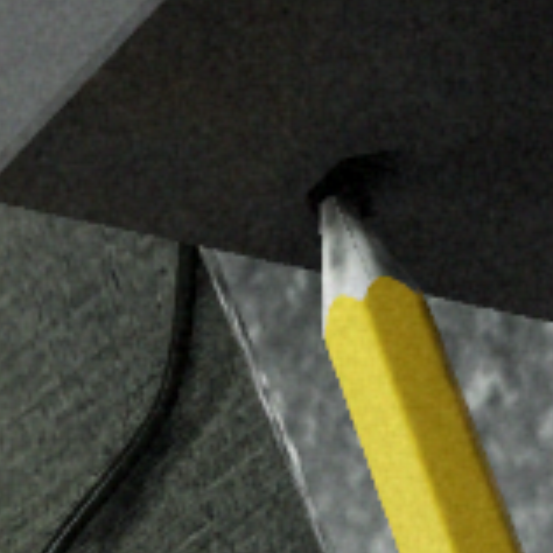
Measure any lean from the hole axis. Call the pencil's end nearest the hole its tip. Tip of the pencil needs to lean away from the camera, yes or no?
No
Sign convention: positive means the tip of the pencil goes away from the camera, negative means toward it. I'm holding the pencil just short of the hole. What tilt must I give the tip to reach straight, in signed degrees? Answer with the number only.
-8
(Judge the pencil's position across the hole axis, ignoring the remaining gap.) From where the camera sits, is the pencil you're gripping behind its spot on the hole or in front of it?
In front
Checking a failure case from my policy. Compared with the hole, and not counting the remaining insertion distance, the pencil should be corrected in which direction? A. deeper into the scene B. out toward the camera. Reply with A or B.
A
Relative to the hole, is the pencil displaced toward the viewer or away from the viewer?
Toward the viewer
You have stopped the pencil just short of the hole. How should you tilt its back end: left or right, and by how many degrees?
Right, 3°
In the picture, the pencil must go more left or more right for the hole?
More right
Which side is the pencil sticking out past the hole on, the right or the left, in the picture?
left
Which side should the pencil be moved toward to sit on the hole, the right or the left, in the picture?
right
